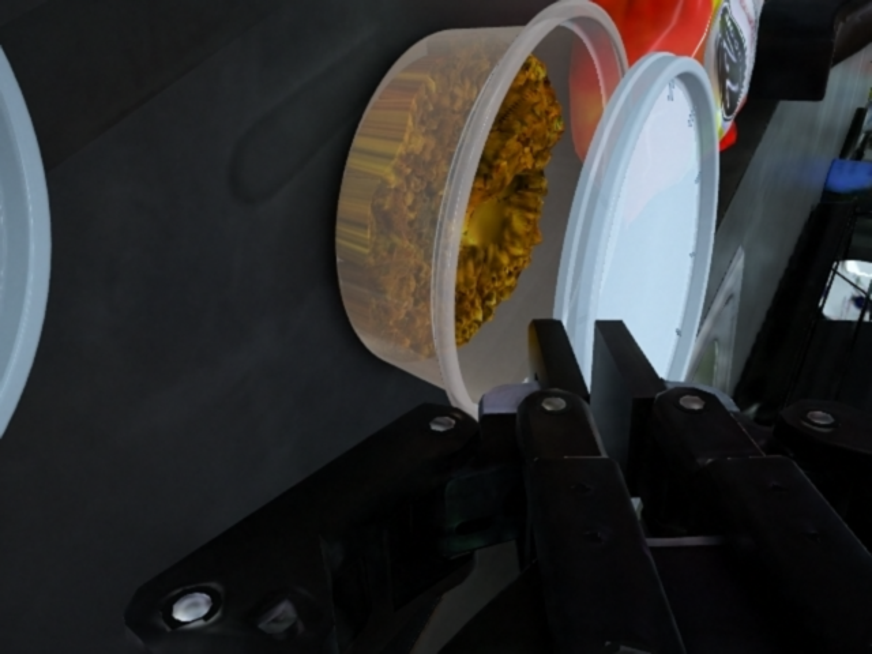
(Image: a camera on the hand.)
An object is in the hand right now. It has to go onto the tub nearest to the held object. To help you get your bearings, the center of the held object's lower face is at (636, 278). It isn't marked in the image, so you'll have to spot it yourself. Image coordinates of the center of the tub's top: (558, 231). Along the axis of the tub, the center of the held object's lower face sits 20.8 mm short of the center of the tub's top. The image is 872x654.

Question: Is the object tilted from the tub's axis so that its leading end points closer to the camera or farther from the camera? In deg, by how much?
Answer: 1° farther
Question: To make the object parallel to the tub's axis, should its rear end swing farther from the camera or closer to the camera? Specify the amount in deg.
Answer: 1° farther
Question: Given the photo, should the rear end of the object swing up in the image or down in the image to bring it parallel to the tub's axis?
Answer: down
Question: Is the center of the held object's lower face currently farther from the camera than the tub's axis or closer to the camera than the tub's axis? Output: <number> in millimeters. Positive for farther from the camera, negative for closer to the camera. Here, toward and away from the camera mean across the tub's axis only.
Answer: 13.8
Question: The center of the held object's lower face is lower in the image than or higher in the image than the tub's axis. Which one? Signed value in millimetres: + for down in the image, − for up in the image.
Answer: 7.6
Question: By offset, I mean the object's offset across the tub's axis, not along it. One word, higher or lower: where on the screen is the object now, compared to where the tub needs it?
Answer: lower
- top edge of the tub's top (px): (612, 14)
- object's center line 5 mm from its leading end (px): (654, 281)
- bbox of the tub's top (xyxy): [446, 3, 635, 433]
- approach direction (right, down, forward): [-0.84, -0.26, 0.47]
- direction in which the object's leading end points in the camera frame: [-0.85, -0.18, 0.49]
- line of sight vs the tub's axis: 69°
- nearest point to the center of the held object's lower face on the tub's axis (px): (630, 248)
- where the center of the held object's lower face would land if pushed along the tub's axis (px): (568, 261)
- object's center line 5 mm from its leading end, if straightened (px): (653, 282)
